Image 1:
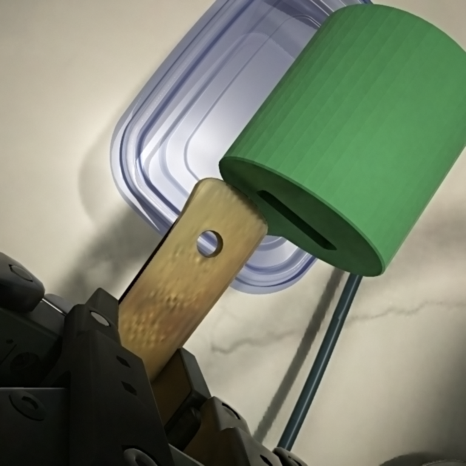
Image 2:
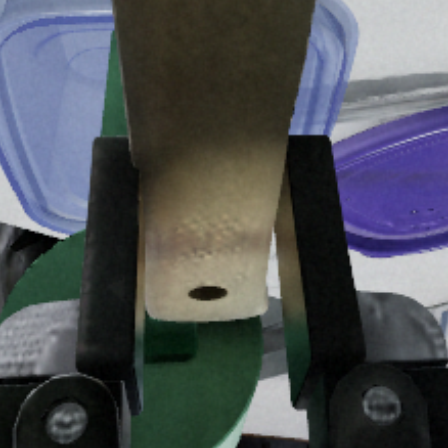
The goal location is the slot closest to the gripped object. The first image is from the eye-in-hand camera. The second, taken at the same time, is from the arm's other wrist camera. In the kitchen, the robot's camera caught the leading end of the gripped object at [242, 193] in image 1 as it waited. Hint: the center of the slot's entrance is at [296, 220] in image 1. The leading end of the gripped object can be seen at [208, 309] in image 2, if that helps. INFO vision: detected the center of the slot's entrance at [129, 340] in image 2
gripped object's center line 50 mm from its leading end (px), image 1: [145, 324]
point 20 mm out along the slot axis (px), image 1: [260, 273]
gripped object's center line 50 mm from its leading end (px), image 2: [211, 208]
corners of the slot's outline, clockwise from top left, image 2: [62, 320], [196, 314], [198, 361], [59, 368]
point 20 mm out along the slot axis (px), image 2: [122, 314]
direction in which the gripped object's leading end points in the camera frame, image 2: [-0.06, 0.53, 0.85]
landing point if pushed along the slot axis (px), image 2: [208, 312]
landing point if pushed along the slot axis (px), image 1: [247, 186]

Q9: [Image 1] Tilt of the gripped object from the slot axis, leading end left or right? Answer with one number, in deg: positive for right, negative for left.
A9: 1

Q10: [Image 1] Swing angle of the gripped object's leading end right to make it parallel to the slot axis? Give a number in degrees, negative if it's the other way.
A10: -1

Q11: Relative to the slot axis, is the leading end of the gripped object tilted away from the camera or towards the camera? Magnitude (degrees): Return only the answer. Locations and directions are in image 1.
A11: towards, 3 degrees

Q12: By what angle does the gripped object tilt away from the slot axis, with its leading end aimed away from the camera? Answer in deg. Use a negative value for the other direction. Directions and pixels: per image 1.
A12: -3

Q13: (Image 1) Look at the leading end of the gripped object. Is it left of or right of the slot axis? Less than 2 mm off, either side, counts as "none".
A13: left
